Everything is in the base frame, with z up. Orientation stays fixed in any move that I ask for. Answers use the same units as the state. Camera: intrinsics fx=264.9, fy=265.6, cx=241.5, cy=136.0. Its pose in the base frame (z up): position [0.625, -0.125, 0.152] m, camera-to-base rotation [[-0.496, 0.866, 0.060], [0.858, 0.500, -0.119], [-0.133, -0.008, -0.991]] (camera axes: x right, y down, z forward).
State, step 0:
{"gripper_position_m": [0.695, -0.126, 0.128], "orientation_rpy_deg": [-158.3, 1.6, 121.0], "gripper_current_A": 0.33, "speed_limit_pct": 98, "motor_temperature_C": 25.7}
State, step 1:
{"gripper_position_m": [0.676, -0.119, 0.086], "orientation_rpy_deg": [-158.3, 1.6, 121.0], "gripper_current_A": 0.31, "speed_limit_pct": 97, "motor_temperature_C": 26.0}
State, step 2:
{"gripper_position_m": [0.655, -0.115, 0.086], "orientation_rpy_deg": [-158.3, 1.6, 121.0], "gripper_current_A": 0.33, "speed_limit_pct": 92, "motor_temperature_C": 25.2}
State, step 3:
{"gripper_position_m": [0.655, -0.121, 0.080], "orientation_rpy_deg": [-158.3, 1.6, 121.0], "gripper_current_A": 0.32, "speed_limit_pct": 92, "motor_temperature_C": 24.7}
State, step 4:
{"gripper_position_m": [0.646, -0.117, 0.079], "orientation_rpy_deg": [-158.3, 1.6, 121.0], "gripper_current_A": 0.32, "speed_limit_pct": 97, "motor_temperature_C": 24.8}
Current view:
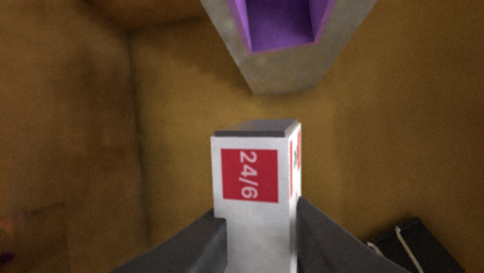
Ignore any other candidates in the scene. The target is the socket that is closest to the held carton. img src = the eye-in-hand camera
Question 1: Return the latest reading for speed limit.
97%
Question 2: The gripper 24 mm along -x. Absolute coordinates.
[0.622, -0.117, 0.079]
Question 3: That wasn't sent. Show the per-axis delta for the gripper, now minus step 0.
[-0.049, 0.009, -0.049]
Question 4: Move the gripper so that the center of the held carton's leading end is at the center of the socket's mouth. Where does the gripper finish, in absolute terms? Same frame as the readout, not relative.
[0.625, -0.124, 0.083]
